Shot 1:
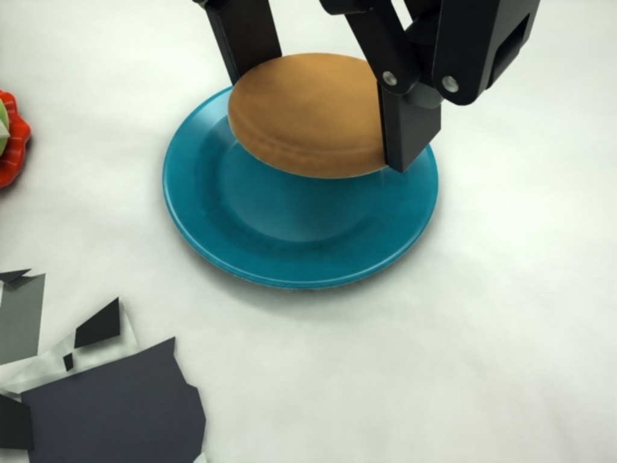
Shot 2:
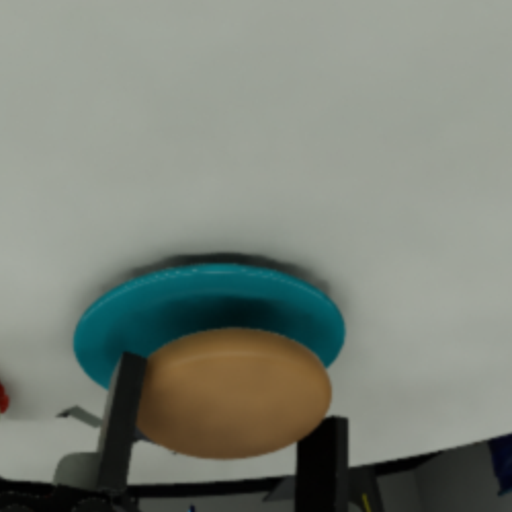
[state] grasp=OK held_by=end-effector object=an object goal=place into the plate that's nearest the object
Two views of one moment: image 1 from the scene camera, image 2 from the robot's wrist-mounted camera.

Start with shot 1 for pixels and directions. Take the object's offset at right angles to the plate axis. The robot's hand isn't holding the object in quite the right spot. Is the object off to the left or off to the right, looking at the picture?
It's off to the right.
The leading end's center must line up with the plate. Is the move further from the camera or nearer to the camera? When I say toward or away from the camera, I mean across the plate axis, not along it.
nearer
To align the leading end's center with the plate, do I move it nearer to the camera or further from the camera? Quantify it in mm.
nearer, 6 mm
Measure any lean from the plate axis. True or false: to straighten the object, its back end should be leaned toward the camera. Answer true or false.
true
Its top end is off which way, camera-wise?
Away from the camera.
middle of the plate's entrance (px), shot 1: (300, 165)
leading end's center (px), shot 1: (323, 122)
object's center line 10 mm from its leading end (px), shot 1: (325, 98)
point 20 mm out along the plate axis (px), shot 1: (301, 127)
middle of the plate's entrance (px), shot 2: (209, 359)
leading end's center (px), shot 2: (229, 392)
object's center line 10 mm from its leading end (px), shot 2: (231, 418)
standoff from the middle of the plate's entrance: 17 mm
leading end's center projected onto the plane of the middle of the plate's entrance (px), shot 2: (225, 348)
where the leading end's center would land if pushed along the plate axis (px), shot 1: (320, 154)
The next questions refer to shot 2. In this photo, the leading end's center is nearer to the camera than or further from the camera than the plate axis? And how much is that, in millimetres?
nearer, 7 mm
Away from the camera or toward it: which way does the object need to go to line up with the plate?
away
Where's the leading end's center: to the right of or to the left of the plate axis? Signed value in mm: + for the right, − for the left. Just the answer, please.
6
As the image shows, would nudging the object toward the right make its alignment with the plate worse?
Yes
